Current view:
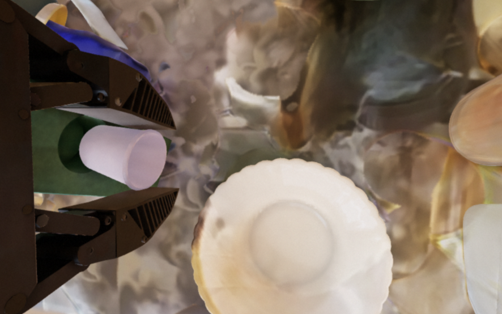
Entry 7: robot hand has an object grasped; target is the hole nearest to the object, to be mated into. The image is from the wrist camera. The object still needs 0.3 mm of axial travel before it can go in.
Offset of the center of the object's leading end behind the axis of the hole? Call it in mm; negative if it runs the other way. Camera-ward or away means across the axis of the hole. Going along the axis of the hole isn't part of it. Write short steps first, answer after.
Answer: Leading end at (97, 146), hole at (87, 144)
Gap along the axis ≈ 0.3 mm
Pushed straight in, it lands at (97, 146)
Its miss has a component of 10.4 px away from the viewer
Scale that way ≈ 1.29 px/mm
Offset = 10.4 / 1.29 = 8.1 mm
Final answer: 8.1
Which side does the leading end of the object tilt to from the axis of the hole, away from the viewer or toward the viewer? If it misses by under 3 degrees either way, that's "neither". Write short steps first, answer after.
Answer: Leading end at (97, 146)
30 mm back along its center line: (137, 157)
If it were straight, that would be at (137, 157)
The difference has a component of 0.2 px away from the viewer
At about 1.01 px/mm, that's 0.2 / 1.01 = 0.2 mm
Its tail end leans asin(0.2 / 30) = 0° that way
Final answer: neither
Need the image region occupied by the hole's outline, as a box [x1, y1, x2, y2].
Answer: [58, 115, 110, 173]
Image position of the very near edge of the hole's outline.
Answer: (59, 137)
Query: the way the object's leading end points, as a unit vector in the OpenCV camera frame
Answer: [-0.96, -0.25, 0.14]
